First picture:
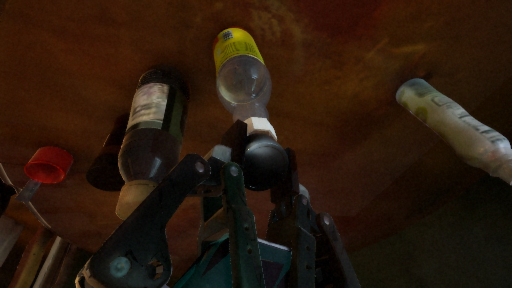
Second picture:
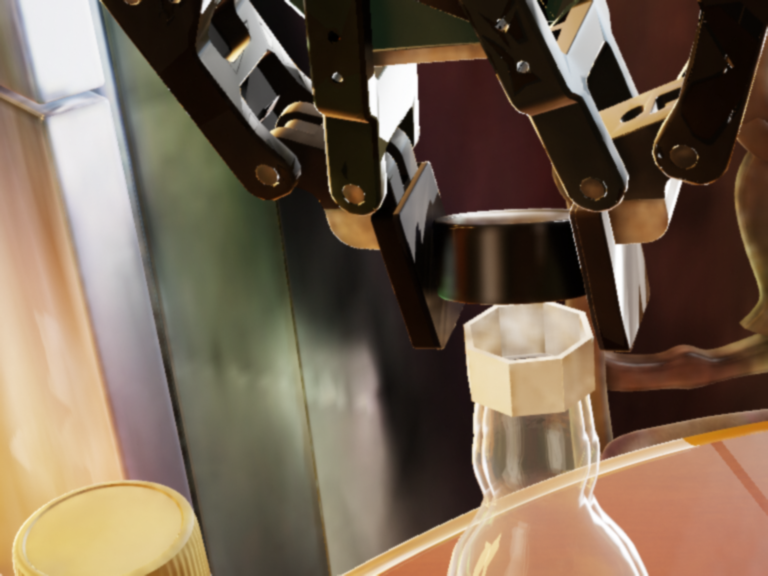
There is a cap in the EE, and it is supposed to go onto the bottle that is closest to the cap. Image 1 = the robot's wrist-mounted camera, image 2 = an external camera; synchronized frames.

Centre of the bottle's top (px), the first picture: [257, 143]
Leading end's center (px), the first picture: [256, 156]
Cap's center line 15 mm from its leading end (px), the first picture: [262, 166]
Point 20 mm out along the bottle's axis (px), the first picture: [262, 164]
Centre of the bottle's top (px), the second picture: [527, 330]
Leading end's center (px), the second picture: [515, 293]
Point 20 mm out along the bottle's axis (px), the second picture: [522, 250]
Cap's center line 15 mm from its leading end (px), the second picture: [512, 225]
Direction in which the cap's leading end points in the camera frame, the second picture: [0.06, 0.99, 0.15]
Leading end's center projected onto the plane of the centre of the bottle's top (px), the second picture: [518, 335]
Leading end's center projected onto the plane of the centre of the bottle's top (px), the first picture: [253, 145]
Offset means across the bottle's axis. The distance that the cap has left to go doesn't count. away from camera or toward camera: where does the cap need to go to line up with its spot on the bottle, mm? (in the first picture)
toward camera, 0.9 mm
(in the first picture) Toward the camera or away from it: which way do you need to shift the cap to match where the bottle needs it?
Toward
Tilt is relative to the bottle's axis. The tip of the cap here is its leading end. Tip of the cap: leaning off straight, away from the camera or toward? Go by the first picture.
Away
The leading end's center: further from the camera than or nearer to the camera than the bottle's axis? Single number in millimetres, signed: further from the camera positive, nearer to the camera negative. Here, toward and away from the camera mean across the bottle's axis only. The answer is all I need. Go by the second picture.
-2.2
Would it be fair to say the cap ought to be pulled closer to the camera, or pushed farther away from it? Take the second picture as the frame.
pushed
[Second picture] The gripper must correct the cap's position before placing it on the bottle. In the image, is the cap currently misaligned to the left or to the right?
To the left
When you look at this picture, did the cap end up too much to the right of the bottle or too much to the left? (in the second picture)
left
